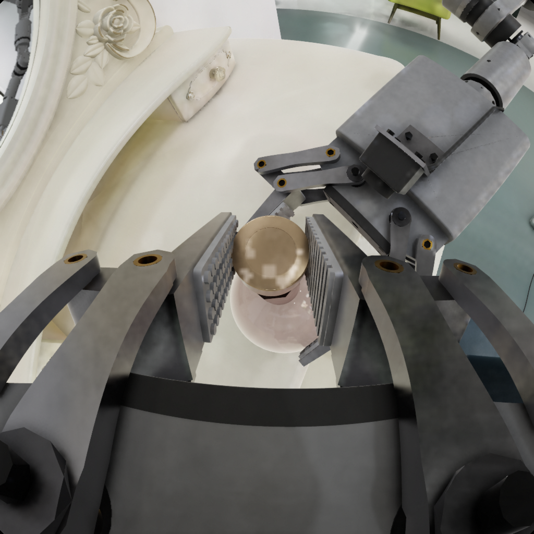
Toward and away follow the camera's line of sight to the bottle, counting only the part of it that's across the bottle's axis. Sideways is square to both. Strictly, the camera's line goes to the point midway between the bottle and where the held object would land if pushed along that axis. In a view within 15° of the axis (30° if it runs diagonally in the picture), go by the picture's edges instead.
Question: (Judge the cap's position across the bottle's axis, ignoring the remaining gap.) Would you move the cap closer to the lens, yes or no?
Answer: Yes
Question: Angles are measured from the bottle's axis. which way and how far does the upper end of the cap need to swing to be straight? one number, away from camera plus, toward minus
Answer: +4°
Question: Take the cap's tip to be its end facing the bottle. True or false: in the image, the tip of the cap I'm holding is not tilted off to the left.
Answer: False
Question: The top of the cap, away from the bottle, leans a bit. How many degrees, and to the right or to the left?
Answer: 6° to the right
